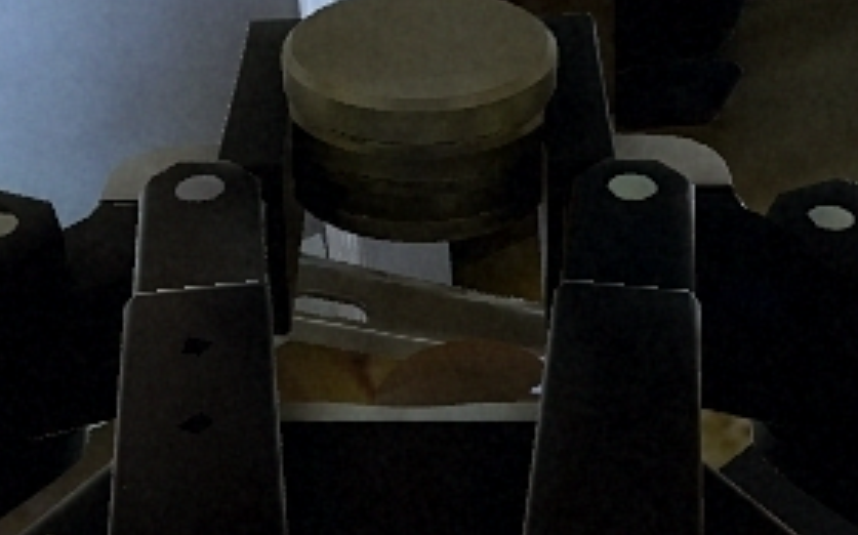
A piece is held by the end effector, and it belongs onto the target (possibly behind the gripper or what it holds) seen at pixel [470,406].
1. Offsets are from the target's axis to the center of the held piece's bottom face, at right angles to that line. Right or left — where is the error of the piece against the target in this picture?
Left
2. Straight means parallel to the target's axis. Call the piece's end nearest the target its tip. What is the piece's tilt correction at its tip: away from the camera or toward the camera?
The tip needs 4.9° away from the camera.
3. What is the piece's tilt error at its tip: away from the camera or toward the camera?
The tip is off by 4.9° toward the camera.
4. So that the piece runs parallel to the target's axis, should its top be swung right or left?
left
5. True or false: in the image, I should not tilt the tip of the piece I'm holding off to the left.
True
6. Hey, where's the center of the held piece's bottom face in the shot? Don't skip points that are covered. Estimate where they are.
(421, 170)
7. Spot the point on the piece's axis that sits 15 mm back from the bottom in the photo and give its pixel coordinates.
(419, 53)
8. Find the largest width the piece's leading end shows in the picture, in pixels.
266 px
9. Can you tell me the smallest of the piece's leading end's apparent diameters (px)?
136 px
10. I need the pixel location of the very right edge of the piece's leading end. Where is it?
(553, 167)
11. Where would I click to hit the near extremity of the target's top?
(477, 484)
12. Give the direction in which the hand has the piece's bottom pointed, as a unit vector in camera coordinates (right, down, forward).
[0.01, 0.94, 0.35]
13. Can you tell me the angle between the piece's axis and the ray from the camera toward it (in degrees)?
59.7°
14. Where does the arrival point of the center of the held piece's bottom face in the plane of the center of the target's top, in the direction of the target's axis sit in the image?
(440, 406)
